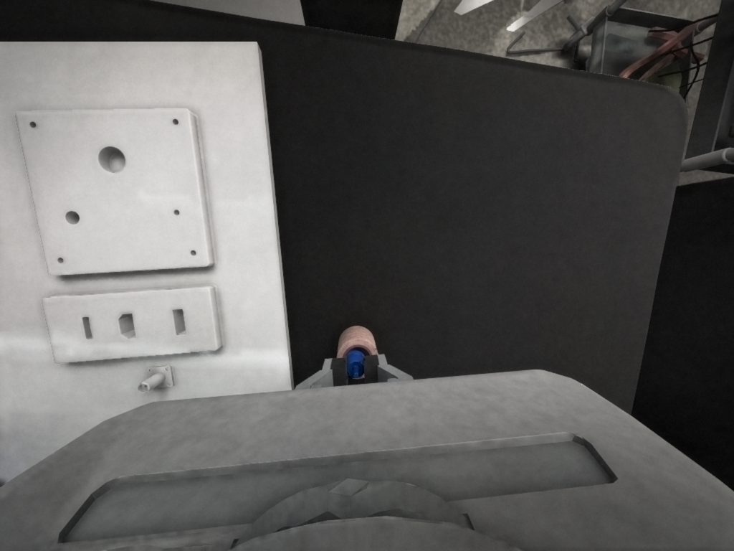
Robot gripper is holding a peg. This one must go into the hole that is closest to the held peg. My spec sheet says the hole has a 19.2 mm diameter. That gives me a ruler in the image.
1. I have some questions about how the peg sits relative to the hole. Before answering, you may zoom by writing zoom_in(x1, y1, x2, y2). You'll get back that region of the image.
zoom_in(310, 320, 410, 420)
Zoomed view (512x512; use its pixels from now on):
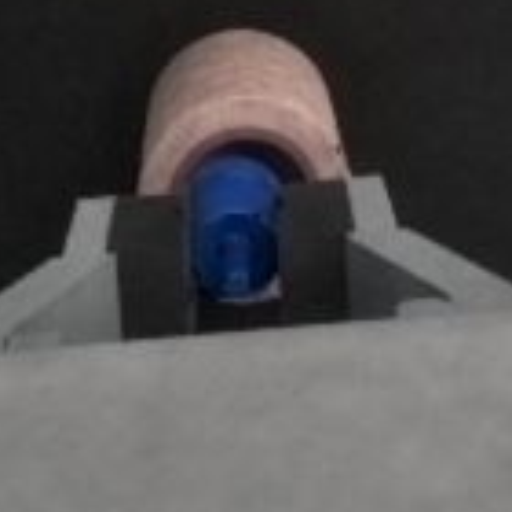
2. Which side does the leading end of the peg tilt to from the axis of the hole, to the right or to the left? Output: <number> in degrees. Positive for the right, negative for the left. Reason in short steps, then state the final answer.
Leading end at (233, 200)
20 mm back along its center line: (235, 278)
If it were straight, that would be at (237, 274)
The difference has a component of 2.2 px to the left
At about 7.96 px/mm, that's 2.2 / 7.96 = 0.3 mm
Its rear end leans asin(0.3 / 20) = 1° that way, so its leading end points to the right
Final answer: 1
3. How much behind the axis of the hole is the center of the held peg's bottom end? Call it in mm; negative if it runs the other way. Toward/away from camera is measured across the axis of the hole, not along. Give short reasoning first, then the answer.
Leading end at (233, 200), hole at (245, 201)
Gap along the axis ≈ 3.6 mm
Pushed straight in, it lands at (233, 189)
Its miss has a component of 13.6 px toward the viewer
Scale that way ≈ 6.59 px/mm
Offset = 13.6 / 6.59 = 2.1 mm
Final answer: -2.1
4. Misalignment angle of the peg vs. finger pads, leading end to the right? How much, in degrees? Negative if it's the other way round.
0
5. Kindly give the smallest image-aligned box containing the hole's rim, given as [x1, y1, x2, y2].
[179, 138, 310, 264]
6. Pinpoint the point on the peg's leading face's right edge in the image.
(281, 197)
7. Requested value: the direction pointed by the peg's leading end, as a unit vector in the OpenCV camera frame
[-0.06, -0.13, 0.99]
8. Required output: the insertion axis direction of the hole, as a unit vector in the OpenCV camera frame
[-0.07, -0.10, 0.99]
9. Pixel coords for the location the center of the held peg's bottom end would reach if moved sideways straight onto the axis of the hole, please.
(245, 213)
